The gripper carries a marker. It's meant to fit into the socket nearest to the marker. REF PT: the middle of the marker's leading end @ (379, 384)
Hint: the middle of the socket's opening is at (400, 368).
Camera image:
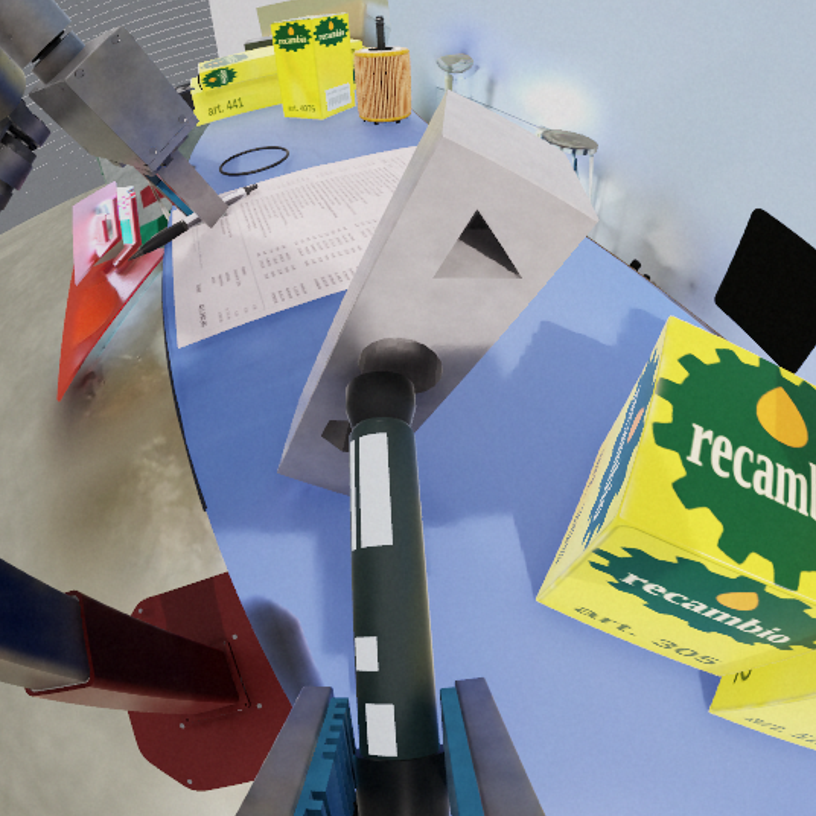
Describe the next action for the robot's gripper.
Swing the marker's tail end 11° to the left and 5° toward the viewer, pivoting on its leading end. Move the marker 4.4 mm to the right and 6.1 mm toward the viewer. Then push it straight in.
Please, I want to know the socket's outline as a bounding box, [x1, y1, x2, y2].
[358, 337, 442, 394]
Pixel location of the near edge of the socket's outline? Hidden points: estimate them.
(406, 338)
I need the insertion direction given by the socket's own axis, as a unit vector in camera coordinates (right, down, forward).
[0.11, -0.75, 0.65]
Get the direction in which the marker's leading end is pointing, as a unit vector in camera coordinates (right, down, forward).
[-0.06, -0.82, 0.56]
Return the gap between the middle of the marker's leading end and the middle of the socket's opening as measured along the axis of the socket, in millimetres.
1.3 mm
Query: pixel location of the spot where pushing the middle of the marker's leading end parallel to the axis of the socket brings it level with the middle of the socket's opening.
(380, 380)
